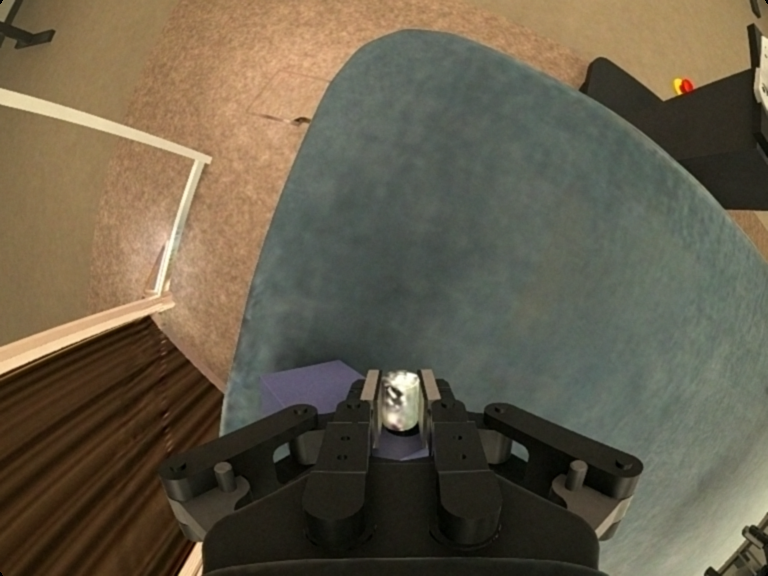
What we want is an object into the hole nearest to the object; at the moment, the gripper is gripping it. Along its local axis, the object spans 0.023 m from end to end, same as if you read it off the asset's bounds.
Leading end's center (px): [400, 419]
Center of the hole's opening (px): [403, 425]
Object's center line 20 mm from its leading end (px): [400, 384]
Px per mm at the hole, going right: 2.1
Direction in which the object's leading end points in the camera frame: [0.01, 0.96, 0.27]
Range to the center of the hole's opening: 16.1 cm
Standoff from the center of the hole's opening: 4 mm
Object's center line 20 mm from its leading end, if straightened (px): [403, 382]
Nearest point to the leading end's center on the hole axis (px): [404, 419]
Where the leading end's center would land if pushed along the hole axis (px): [399, 426]
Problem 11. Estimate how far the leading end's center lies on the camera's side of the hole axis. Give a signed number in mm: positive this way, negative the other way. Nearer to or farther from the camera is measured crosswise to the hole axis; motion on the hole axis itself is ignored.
1
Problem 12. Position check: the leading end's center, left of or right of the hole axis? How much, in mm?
Left, 2 mm
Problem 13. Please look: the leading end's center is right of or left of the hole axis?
Left
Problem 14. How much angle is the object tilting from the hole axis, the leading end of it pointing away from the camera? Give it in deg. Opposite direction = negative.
5
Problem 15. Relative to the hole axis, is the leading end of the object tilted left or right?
Right
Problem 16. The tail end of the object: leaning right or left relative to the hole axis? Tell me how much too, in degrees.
Left, 4°
